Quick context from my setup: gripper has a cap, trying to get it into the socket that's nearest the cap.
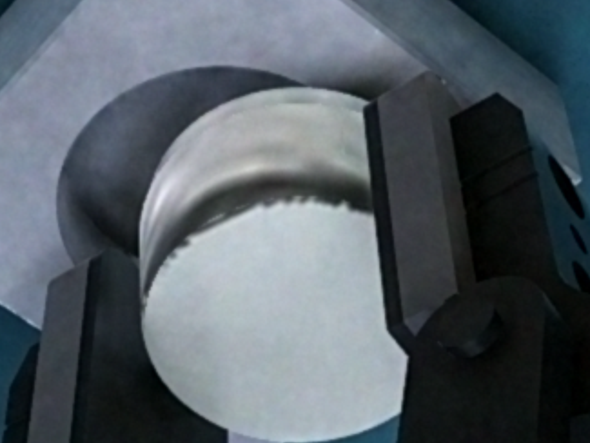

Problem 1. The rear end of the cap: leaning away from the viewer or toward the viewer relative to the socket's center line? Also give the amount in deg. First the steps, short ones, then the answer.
If it were straight, the cap would be seen about 34° from end-on
It's seen about 35° from end-on
Its rear end leans 35 - 34 = 1° away from the viewer, so its leading end points toward the viewer
So: Away, 1 degree
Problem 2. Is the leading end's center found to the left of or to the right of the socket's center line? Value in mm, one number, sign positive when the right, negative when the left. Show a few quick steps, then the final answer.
Leading end at [295, 213], socket at [220, 208]
Gap along the axis ≈ 1.2 mm
Pushed straight in, it lands at [295, 206]
Its miss has a component of 75.0 px to the right
Scale that way ≈ 9.86 px/mm
Offset = 75.0 / 9.86 = 7.6 mm
So: 7.6
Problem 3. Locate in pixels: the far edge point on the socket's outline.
[226, 338]
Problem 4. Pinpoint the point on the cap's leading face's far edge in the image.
[297, 330]
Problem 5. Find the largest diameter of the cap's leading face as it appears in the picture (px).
297 px
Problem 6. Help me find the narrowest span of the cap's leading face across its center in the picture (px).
244 px
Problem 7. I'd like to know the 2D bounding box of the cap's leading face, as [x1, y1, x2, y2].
[148, 86, 444, 330]
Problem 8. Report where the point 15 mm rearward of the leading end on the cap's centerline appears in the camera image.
[299, 302]
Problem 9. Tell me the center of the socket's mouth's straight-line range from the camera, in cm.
21.9 cm
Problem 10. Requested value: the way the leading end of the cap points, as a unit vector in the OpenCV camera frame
[0.02, -0.60, 0.80]
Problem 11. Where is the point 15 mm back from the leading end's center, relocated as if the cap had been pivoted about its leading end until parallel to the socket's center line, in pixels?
[300, 301]
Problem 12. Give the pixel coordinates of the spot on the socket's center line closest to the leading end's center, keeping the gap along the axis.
[220, 215]
